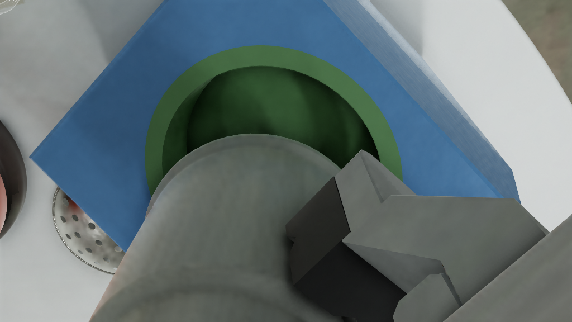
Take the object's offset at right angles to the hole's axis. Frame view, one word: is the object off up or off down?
down
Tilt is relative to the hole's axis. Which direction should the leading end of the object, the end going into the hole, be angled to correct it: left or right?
right
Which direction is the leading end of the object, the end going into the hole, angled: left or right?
left
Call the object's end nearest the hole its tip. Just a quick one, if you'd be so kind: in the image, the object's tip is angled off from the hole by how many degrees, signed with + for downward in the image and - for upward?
+3°
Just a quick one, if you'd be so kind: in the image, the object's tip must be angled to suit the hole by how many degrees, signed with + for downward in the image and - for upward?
-3°
